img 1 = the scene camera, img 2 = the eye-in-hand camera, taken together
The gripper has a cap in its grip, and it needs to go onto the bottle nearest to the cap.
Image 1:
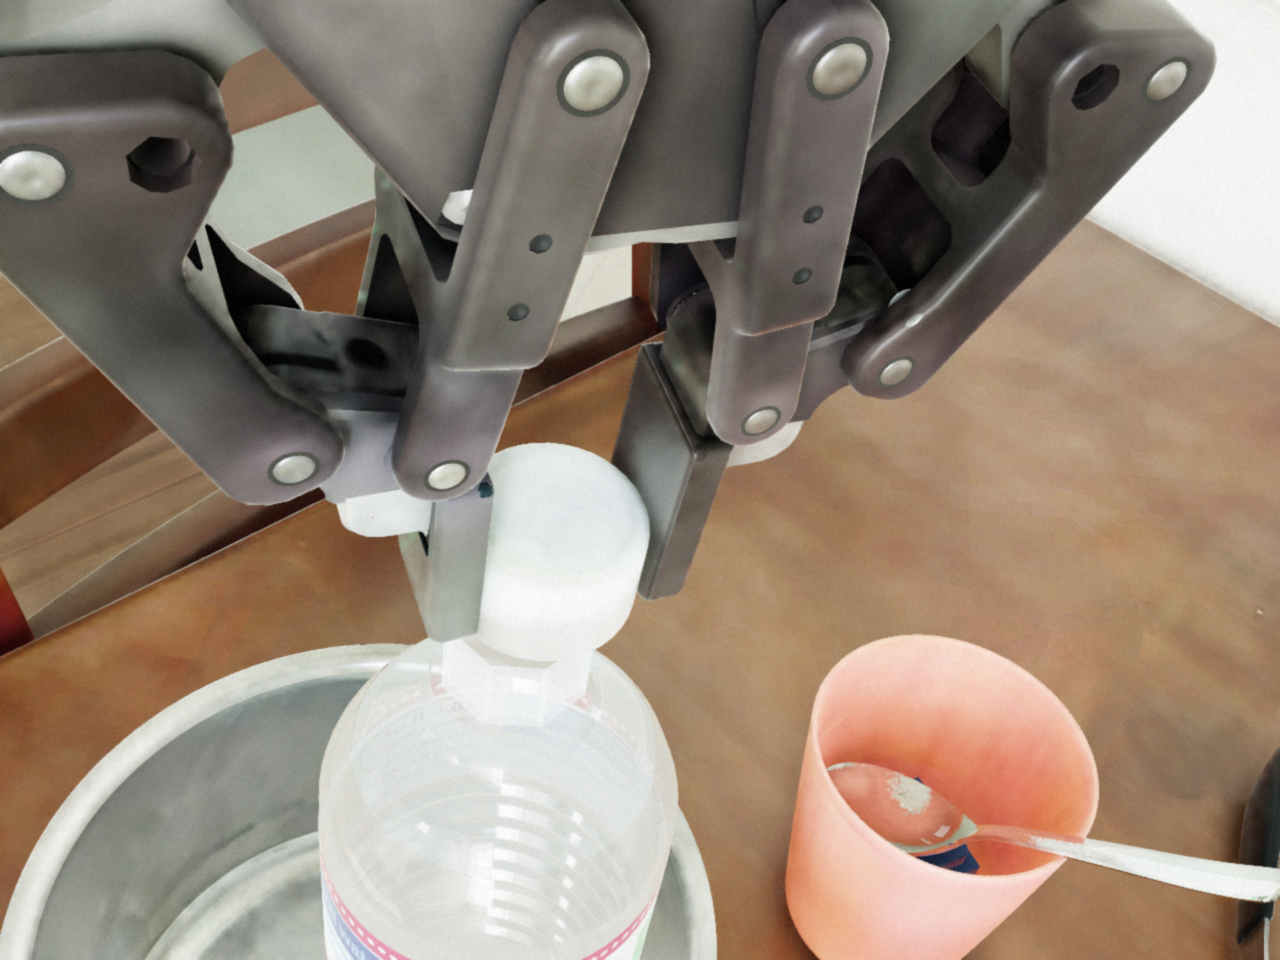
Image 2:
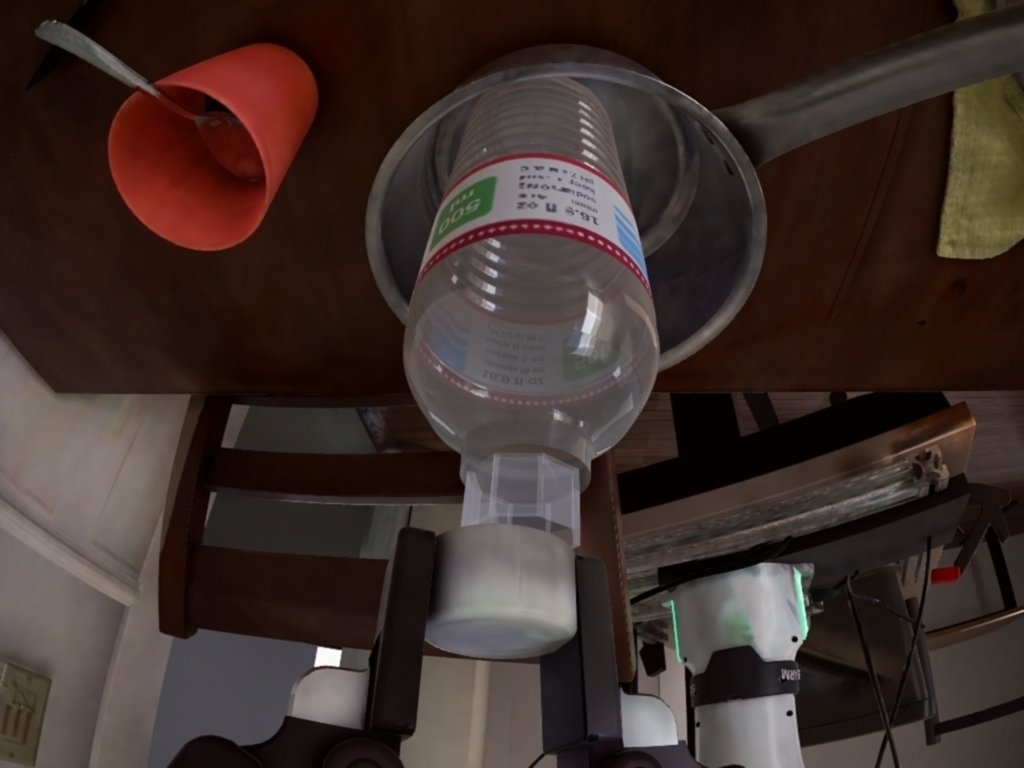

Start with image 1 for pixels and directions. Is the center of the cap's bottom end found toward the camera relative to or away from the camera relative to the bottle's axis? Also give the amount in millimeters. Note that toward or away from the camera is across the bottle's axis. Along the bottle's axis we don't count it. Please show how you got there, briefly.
Image 1: leading end at x=540, y=579, bottle at x=520, y=616
Image 2: leading end at x=499, y=560, bottle at x=522, y=537
Let g be the gap along the axis, d the offset away from image 1's camera, and s the offset to the right in image 1
s ≈ 2.3 mm
In image 1 it looks 5.9 mm out along the axis: 0.65 g + 0.76 d - 0.01 s = 5.9
In image 2 it looks 4.8 mm out along the axis: 0.92 g + 0.29 d - 0.25 s = 4.8
Solving: g = 4.6 mm, d = 3.8 mm
Answer: away, 3.8 mm
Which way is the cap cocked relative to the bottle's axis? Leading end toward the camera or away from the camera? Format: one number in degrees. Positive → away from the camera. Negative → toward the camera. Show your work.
If it were straight, the cap would be seen about 42° from end-on
It's seen about 36° from end-on
Its rear end leans 42 - 36 = 6° toward the camera, so its leading end points away from the camera
Answer: 6
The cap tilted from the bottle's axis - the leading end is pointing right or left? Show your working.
Leading end at x=540, y=579
10 mm back along its center line: x=547, y=541
If it were straight, that would be at x=545, y=535
The difference has a component of 2.9 px right
At about 6.66 px/mm, that's 2.9 / 6.66 = 0.4 mm
Its rear end leans asin(0.4 / 10) = 2° that way, so its leading end points left
Answer: left
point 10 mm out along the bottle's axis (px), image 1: x=525, y=573
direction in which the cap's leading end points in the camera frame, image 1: [-0.17, 0.63, 0.75]
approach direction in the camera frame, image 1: [-0.14, 0.72, 0.68]
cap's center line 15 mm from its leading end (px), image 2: x=496, y=631
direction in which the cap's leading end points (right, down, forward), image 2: [0.01, -0.70, 0.71]
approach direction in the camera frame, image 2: [0.06, -0.77, 0.63]
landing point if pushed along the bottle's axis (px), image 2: x=500, y=539
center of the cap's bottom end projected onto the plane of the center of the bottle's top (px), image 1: x=537, y=599
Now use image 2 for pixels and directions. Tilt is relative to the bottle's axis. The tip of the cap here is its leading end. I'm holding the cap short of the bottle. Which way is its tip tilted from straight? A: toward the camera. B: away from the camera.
B
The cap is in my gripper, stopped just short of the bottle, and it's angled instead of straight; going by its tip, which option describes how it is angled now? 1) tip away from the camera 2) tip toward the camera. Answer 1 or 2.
1
